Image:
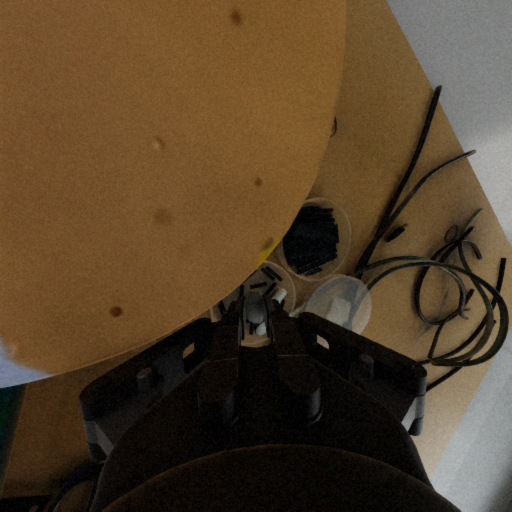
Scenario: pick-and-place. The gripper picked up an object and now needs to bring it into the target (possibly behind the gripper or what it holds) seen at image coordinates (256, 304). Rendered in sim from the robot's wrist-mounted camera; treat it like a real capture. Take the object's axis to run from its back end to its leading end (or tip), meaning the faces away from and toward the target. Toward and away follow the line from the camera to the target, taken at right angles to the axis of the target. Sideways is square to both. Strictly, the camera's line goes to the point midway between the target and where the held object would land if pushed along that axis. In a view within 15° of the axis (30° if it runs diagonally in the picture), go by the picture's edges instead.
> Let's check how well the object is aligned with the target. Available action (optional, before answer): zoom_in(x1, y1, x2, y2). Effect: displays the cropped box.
zoom_in(170, 230, 340, 400)
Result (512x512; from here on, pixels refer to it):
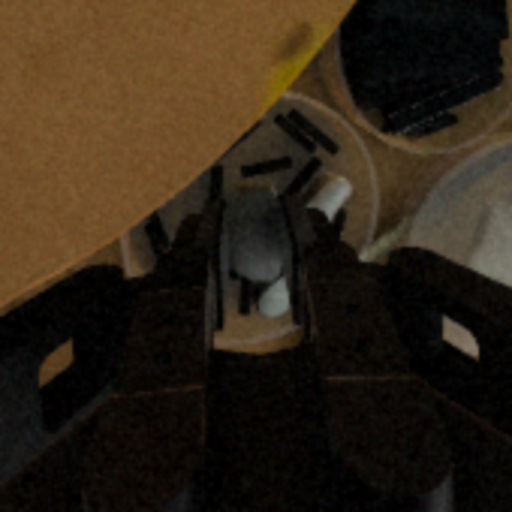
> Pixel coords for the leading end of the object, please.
(253, 226)
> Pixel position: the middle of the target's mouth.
(261, 223)
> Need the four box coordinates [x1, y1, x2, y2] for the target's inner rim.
[127, 97, 374, 341]
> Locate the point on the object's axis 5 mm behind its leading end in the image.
(253, 233)
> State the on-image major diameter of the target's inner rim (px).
265
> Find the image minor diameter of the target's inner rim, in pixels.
226
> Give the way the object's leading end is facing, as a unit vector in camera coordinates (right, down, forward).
[-0.03, -0.09, 1.00]
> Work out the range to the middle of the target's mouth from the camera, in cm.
16.5 cm
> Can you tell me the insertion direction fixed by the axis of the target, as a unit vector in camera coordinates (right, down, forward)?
[-0.31, -0.16, 0.94]
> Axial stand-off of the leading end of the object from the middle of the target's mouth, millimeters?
3 mm
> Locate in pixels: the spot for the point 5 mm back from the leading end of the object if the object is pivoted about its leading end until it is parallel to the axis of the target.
(257, 234)
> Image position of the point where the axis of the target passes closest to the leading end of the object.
(264, 227)
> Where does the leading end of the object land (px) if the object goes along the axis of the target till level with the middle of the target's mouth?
(250, 222)
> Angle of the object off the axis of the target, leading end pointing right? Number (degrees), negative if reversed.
11
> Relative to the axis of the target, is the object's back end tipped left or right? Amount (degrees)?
11 degrees left
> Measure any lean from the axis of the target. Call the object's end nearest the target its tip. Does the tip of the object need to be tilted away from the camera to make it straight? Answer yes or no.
no
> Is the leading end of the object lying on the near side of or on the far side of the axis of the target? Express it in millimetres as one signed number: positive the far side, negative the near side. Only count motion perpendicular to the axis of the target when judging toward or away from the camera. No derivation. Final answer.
-3
